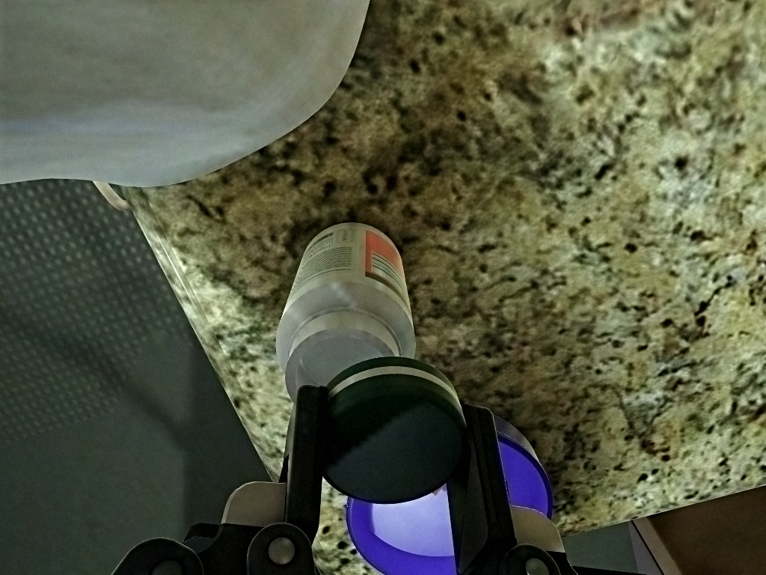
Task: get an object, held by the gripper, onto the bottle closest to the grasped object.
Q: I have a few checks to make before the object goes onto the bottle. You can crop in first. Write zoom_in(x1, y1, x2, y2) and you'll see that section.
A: zoom_in(200, 190, 580, 570)
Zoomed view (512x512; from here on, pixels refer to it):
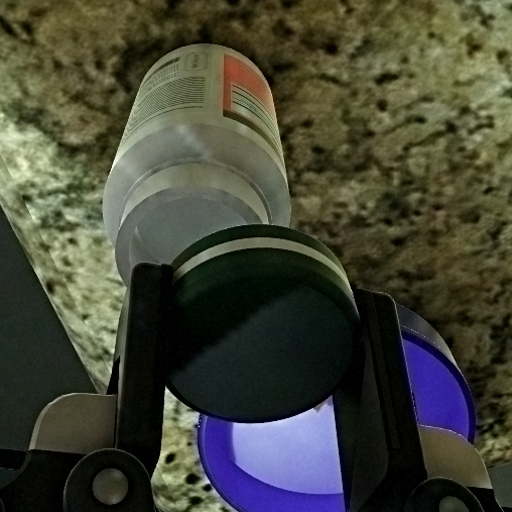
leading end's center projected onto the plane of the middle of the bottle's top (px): (249, 235)
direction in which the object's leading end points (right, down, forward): [-0.08, -0.47, 0.88]
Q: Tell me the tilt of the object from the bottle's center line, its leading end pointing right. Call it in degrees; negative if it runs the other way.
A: -3
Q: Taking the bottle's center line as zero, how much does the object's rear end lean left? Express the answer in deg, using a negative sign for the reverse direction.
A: -3
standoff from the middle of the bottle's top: 27 mm
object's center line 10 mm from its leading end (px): (257, 338)
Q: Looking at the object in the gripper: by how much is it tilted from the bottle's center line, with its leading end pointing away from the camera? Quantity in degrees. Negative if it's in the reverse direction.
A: -6
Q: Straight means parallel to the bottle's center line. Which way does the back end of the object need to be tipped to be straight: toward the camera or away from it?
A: The back end needs to be tipped toward the camera.
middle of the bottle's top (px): (193, 255)
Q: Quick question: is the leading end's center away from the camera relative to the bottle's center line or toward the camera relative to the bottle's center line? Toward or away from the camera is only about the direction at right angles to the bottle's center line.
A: toward
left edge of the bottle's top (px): (114, 254)
